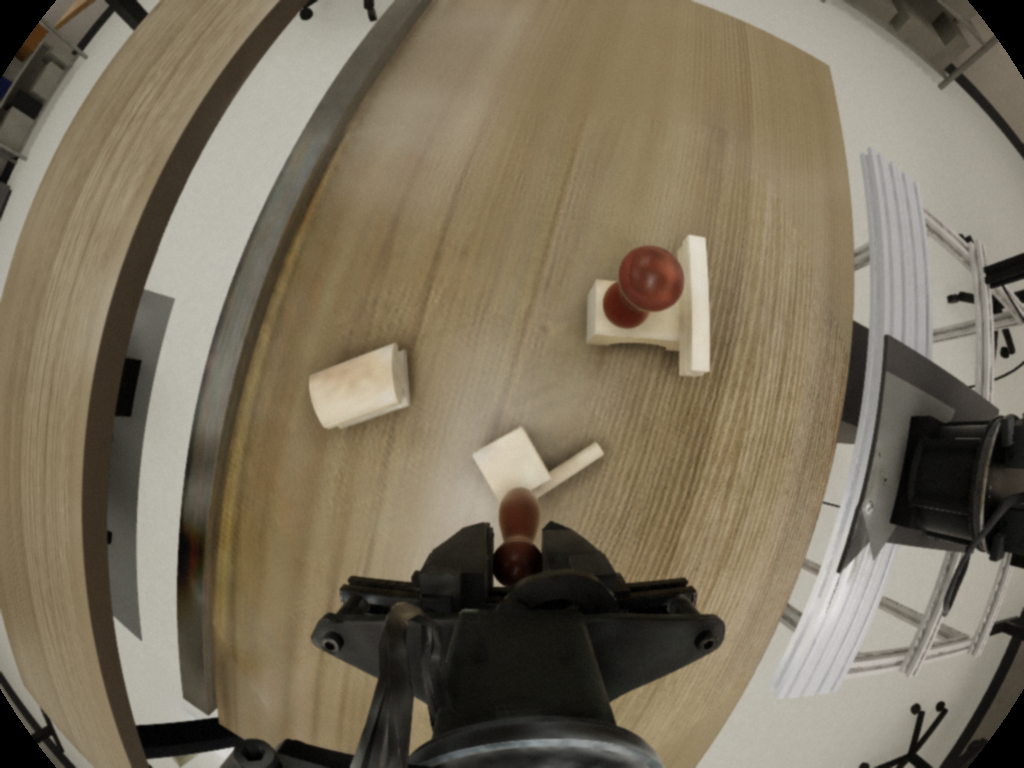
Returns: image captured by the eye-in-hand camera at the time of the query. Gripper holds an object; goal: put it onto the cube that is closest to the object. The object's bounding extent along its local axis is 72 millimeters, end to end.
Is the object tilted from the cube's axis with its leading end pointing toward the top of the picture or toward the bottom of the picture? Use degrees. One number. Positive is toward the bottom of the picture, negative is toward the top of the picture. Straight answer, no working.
-8

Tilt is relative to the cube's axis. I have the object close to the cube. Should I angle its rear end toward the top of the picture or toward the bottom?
Top

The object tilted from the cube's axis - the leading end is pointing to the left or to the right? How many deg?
right, 1 deg

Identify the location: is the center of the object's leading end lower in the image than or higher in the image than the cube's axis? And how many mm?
lower, 17.4 mm

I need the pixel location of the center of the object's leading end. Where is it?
(520, 503)

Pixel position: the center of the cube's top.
(511, 467)

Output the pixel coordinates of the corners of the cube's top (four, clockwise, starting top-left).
(471, 455), (522, 426), (552, 479), (501, 507)

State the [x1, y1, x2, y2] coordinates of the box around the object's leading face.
[502, 486, 537, 519]

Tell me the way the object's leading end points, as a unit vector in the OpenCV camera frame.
[0.03, -0.06, 1.00]

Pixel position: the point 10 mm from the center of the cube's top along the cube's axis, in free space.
(511, 470)

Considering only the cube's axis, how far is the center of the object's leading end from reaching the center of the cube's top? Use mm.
Unclear from nearly end-on: roughly 0 to 6 mm. A look from the side would help.

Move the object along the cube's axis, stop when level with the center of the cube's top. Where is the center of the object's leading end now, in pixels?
(520, 501)
